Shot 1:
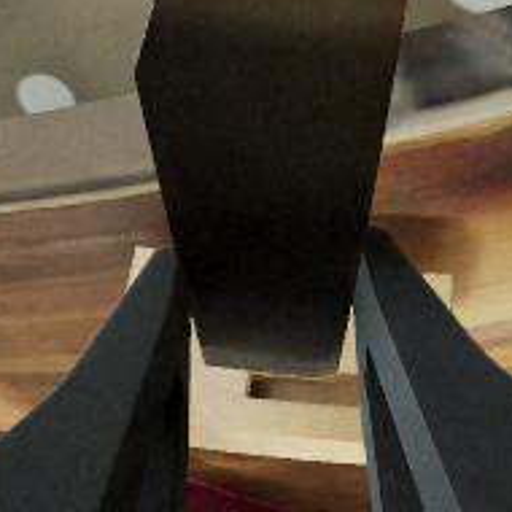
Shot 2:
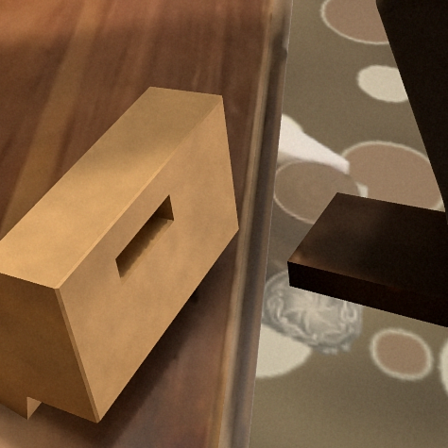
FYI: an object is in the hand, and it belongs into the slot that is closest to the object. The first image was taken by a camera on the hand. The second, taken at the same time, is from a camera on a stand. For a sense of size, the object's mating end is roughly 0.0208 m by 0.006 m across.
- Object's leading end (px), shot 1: (272, 356)
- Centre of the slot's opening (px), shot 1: (302, 386)
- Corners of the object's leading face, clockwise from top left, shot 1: (210, 332), (339, 345), (336, 379), (204, 366)
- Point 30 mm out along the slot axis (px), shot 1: (303, 334)
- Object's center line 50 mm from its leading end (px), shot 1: (270, 216)
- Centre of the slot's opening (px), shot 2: (146, 239)
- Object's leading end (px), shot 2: (312, 237)
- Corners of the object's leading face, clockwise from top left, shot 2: (334, 191), (335, 216), (289, 286), (287, 261)
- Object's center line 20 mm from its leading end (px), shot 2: (423, 262)
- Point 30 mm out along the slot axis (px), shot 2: (283, 271)
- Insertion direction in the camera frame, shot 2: [-0.82, -0.22, 0.53]
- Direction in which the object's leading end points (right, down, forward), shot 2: [-0.80, -0.23, 0.55]
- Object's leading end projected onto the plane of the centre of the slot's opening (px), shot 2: (151, 204)
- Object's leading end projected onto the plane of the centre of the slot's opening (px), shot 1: (277, 411)
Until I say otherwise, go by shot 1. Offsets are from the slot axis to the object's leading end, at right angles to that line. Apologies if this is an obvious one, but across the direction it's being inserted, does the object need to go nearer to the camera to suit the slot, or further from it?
further
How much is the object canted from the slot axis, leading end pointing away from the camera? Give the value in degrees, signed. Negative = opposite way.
0
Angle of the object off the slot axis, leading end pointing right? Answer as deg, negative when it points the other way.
-1
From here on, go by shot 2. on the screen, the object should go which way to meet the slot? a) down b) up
a
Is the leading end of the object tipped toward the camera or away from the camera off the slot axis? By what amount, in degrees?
Away, 1°
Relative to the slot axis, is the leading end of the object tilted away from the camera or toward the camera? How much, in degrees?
Away, 1°
